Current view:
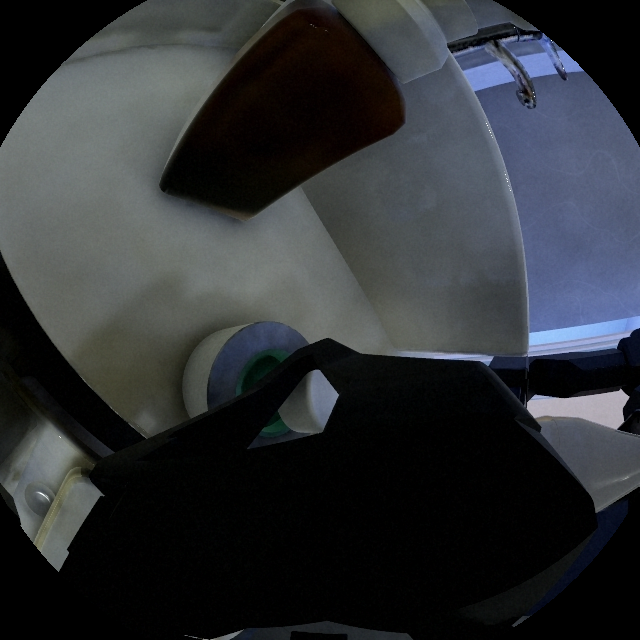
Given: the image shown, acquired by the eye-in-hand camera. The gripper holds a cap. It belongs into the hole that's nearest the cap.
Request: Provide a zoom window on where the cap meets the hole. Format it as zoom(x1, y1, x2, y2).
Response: zoom(210, 320, 380, 490)
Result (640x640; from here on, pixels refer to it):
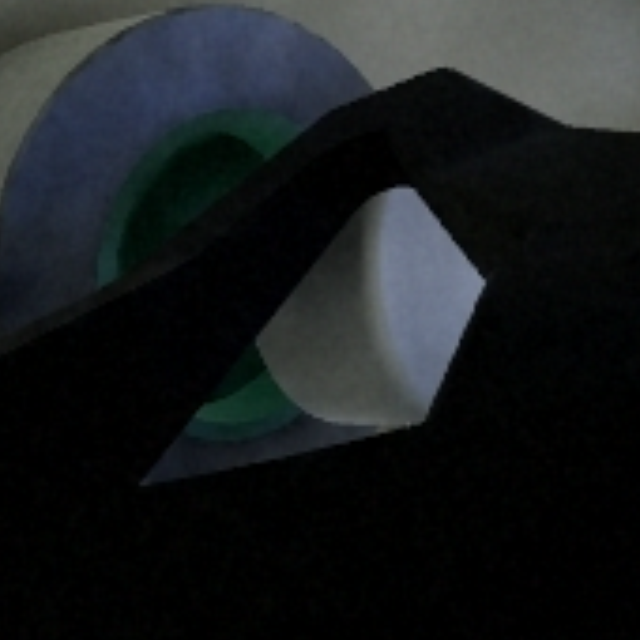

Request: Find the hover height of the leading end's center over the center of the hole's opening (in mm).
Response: 8 mm

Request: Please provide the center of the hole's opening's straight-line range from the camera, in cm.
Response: 10.4 cm

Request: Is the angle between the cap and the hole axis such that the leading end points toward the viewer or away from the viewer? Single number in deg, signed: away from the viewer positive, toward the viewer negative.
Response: -6

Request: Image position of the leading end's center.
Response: (344, 281)

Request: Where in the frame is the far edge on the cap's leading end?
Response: (425, 294)

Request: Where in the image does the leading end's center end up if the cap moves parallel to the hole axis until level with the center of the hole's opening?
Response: (293, 274)

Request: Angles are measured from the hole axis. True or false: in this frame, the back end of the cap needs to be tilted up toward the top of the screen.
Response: False

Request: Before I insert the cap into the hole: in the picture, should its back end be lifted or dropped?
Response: Dropped

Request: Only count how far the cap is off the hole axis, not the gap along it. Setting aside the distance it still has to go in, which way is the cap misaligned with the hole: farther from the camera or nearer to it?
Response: Farther

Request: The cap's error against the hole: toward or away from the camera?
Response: Away

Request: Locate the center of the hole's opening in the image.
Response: (246, 276)

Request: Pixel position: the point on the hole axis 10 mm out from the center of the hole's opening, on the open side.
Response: (307, 285)

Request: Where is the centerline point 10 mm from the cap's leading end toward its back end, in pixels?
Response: (421, 275)
